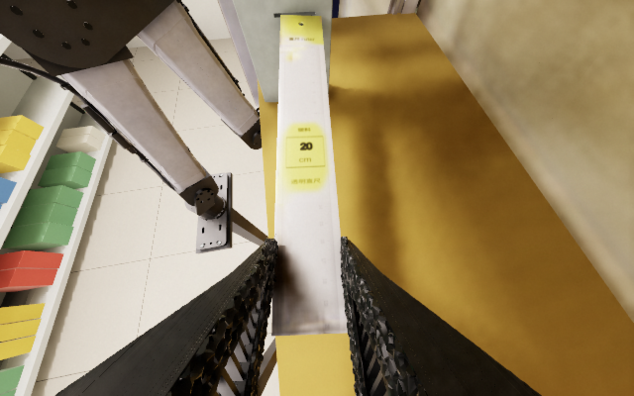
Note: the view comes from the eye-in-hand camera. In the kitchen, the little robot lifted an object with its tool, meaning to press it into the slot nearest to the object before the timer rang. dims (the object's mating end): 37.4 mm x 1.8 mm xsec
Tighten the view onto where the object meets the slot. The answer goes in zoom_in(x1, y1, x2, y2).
zoom_in(220, 0, 360, 140)
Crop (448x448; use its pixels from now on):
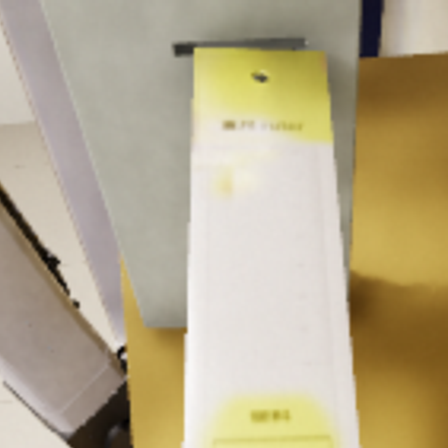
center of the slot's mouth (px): [239, 46]
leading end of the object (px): [260, 51]
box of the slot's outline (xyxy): [171, 37, 305, 56]
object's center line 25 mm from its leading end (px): [261, 108]
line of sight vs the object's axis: 26°
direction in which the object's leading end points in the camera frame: [-0.05, -0.94, 0.33]
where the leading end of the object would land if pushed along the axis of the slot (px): [260, 46]
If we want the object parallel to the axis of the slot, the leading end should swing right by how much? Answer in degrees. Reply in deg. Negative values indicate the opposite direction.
0
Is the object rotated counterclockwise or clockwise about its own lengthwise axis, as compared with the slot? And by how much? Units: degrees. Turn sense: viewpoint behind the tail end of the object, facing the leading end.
3° clockwise
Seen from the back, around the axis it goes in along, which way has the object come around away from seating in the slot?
Clockwise
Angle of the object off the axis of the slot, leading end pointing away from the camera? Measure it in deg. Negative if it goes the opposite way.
-4
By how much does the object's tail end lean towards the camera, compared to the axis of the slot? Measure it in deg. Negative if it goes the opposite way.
-4
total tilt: 4°
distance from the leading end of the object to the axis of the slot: 5.9 mm
